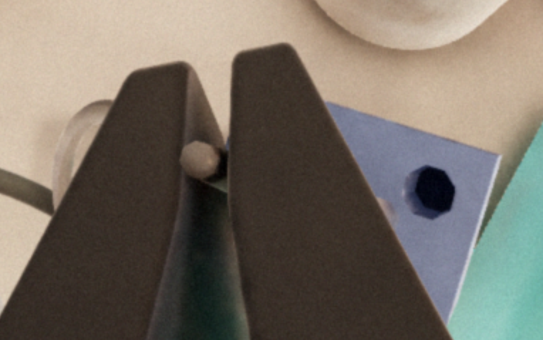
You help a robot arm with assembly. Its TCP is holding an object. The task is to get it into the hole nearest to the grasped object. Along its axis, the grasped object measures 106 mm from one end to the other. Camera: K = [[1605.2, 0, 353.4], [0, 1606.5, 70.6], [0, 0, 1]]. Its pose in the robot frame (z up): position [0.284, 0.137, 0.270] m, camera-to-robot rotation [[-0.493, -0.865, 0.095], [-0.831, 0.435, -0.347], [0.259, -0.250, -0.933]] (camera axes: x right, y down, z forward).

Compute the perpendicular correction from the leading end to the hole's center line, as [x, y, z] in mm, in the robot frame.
[-0.4, -6.3, 2.8]

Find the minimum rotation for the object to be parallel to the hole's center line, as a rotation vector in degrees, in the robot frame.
[-2, -3, 1]

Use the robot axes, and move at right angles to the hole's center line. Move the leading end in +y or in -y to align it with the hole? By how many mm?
-y, 6 mm

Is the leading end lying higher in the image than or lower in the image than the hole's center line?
lower

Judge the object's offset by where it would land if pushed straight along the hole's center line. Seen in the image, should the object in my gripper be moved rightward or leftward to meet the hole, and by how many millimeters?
Rightward, 6 mm

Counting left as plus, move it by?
-6 mm

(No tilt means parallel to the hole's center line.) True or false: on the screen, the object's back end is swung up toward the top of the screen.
True

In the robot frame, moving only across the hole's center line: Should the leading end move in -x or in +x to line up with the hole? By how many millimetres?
0 mm
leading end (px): (377, 218)
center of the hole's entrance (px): (429, 192)
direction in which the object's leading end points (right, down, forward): [0.11, 0.12, 0.99]

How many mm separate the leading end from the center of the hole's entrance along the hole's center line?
Hard to tell when looking along the axis: probably 0 to 16 mm. A look from the side would settle it.
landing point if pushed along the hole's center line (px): (380, 217)
